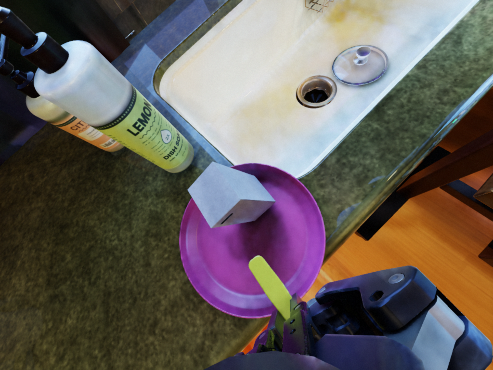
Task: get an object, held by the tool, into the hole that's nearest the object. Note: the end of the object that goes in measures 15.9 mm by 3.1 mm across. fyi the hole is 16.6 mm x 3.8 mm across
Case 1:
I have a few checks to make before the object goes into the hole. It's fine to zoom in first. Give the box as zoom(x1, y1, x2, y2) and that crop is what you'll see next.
zoom(140, 170, 310, 340)
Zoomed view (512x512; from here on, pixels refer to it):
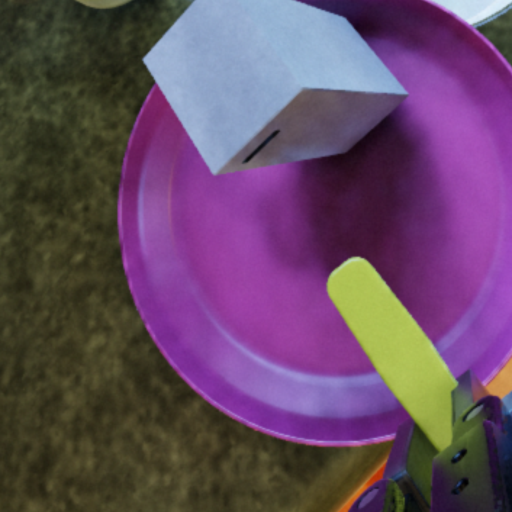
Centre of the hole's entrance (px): (261, 146)
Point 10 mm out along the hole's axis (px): (278, 172)
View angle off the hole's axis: 73 degrees
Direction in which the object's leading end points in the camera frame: [-0.59, -0.74, 0.31]
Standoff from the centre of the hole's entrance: 42.3 mm
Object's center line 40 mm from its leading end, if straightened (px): (432, 404)
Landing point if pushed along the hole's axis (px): (259, 145)
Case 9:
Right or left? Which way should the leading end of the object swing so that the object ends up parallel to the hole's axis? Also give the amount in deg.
Right, 1 degree
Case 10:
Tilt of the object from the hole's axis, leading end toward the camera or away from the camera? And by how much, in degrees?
Toward, 4 degrees
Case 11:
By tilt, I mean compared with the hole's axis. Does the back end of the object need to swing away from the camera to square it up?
No
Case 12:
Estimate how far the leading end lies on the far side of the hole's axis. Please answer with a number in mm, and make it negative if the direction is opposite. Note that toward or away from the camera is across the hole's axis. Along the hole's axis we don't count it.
-2.1
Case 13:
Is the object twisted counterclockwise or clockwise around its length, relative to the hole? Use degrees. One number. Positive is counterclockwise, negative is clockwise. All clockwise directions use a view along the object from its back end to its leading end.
-21
